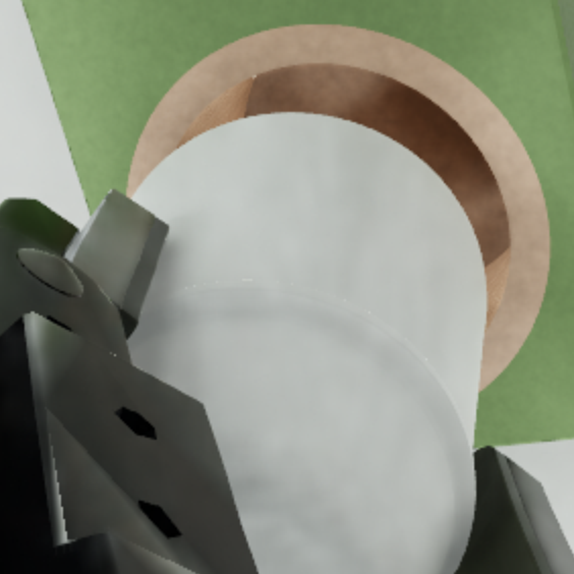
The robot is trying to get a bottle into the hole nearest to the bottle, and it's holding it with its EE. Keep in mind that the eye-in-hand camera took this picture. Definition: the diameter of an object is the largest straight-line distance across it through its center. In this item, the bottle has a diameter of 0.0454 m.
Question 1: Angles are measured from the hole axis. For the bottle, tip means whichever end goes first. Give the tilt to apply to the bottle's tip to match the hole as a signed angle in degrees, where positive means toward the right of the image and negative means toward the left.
+11°
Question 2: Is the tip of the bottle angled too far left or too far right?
Too far left
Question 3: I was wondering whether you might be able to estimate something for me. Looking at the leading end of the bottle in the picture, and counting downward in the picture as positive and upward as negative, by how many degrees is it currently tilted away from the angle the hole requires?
+3°
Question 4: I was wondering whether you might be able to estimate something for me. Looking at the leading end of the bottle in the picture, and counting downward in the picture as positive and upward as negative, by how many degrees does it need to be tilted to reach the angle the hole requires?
-3°
